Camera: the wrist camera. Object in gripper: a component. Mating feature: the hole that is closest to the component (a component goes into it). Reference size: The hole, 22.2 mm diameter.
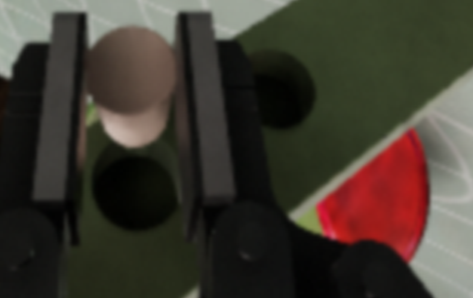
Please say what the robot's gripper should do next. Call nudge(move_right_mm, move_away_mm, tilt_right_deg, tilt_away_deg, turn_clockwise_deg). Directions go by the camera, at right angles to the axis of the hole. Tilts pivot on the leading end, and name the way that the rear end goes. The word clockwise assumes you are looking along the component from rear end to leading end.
nudge(2.5, -11.0, 4, 3, 0)

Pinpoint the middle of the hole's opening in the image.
(137, 179)

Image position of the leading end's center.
(135, 113)

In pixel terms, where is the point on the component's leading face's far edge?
(138, 80)

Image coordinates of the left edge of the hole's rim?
(91, 174)

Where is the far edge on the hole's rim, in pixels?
(143, 133)

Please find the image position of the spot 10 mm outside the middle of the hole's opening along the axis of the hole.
(139, 165)

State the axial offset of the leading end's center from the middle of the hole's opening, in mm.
12.3 mm

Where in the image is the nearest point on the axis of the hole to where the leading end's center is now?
(140, 162)

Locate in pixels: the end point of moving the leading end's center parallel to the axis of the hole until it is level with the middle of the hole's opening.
(133, 132)

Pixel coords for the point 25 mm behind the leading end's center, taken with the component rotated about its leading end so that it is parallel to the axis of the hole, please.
(139, 65)

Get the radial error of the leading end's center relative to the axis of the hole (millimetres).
11.3 mm
